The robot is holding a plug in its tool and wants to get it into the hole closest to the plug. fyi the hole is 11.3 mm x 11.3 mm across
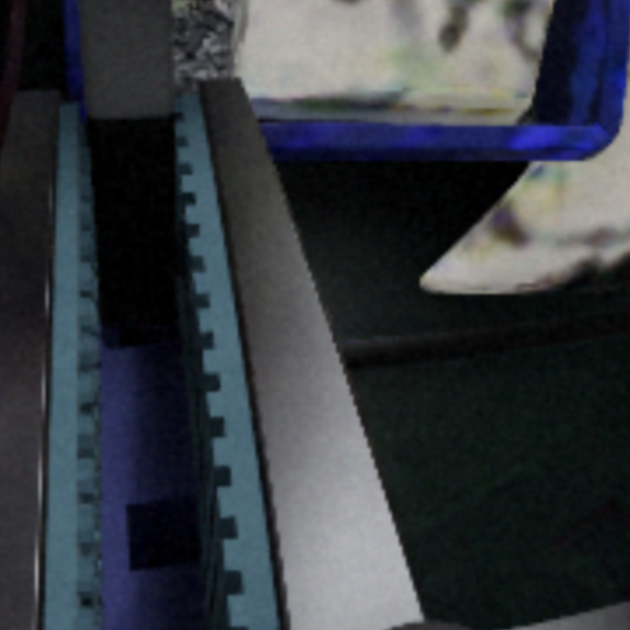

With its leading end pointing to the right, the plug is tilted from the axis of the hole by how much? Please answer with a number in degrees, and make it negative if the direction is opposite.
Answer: -12
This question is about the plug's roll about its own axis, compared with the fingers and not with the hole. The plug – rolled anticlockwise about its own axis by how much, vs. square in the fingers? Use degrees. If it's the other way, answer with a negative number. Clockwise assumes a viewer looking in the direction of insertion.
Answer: -2
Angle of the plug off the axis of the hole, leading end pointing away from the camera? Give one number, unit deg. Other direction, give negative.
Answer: -13
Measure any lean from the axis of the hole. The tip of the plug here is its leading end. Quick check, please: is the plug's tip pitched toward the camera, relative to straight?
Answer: Yes
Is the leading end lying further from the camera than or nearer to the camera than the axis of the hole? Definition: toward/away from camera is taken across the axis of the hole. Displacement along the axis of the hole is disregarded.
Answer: Nearer
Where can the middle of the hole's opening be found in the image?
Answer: (144, 306)
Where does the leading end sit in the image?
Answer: (138, 306)
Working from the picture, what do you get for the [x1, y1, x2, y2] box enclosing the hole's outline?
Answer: [98, 263, 194, 351]
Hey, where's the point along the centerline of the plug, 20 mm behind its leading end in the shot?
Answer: (133, 166)
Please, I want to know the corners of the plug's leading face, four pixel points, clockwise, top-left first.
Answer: (100, 282), (176, 280), (180, 330), (98, 333)
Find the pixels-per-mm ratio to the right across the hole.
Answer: 8.0
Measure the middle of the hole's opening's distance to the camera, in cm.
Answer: 12.0 cm
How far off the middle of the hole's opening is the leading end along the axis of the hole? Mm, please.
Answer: 3.5 mm
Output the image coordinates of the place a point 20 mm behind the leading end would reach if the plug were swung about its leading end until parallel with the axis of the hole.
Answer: (104, 200)
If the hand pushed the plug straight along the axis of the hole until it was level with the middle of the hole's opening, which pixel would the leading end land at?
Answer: (143, 321)
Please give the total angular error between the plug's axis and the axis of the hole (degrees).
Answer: 18°
